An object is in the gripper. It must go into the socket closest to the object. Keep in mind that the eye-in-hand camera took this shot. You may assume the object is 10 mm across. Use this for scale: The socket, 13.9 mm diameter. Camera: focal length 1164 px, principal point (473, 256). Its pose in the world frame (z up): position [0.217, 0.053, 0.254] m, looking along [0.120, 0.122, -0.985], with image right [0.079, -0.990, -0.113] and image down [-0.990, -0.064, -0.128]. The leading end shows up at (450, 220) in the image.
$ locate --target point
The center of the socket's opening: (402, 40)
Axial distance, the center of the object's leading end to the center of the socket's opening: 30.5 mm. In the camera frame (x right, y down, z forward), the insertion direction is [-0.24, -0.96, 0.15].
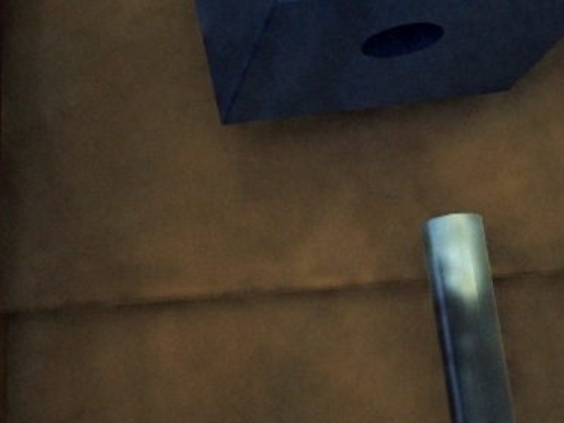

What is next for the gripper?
Swing the object's tail end 4° to the right and 2° further from the camera, pivoting on its leading end. Move the object 1.8 mm nearer to the camera. Then guide it straight in.
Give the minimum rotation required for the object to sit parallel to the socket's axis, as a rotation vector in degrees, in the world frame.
[1, -2, 4]
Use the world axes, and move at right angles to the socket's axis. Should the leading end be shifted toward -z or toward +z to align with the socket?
+z
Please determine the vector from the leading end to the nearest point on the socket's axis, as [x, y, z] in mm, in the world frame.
[-0.2, 0.5, 1.9]
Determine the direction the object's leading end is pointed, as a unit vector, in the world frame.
[0.97, 0.24, -0.04]
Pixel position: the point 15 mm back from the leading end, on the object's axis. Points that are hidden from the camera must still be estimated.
(465, 312)
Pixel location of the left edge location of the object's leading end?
(419, 225)
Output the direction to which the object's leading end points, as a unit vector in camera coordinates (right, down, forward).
[-0.16, -0.97, 0.19]
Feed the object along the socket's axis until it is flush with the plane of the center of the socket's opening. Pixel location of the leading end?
(407, 43)
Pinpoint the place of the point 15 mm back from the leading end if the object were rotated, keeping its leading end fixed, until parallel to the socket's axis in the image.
(472, 311)
